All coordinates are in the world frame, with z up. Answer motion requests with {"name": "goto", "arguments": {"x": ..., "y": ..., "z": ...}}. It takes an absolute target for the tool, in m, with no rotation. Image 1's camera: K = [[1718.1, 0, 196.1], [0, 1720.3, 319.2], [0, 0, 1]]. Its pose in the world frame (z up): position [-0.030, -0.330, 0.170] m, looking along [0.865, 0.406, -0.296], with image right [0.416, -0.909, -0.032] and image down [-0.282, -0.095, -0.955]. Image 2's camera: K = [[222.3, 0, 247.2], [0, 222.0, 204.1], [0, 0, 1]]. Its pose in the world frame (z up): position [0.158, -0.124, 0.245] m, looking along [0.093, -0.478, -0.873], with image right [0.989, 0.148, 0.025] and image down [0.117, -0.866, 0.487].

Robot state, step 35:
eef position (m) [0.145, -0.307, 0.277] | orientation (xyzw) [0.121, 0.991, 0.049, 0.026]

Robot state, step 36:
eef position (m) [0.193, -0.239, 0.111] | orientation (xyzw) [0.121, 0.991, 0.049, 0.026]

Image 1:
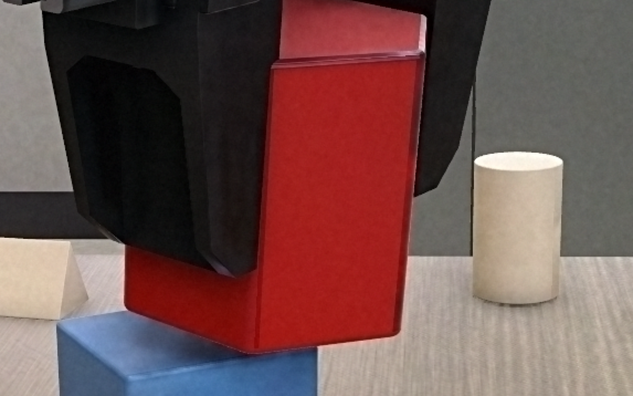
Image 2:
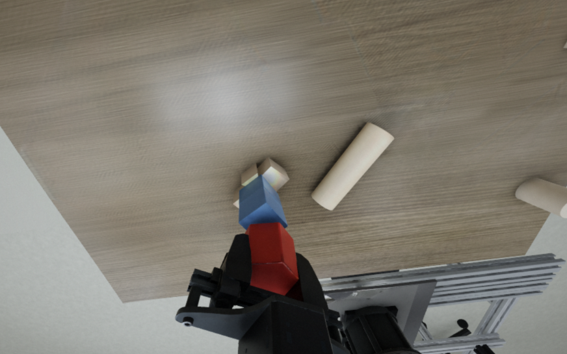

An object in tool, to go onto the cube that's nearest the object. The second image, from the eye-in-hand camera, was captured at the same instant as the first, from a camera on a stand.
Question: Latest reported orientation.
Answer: [0.121, 0.991, 0.049, 0.026]

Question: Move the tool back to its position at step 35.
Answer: {"name": "goto", "arguments": {"x": 0.145, "y": -0.307, "z": 0.277}}
